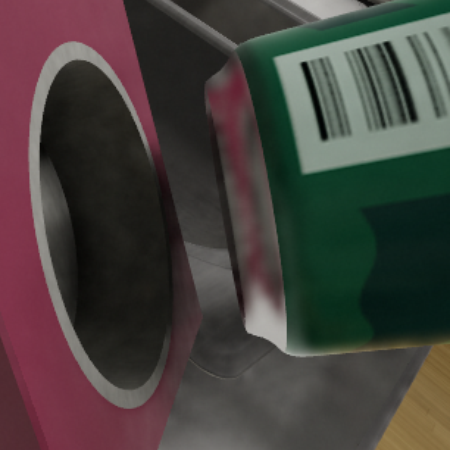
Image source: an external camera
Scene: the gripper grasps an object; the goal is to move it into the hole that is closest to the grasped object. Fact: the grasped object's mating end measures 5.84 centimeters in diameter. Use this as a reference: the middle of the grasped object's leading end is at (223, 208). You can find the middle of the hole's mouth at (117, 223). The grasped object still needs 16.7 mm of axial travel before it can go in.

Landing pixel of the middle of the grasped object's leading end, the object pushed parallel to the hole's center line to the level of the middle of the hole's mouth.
(139, 223)
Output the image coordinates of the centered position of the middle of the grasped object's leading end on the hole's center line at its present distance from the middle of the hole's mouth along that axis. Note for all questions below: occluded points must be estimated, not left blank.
(209, 207)
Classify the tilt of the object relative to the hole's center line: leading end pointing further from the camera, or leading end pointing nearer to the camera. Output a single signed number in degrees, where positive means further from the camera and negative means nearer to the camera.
-12
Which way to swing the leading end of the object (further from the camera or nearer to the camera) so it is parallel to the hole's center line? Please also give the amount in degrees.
further, 12°
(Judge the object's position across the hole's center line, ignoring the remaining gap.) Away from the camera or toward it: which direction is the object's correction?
Toward the camera.
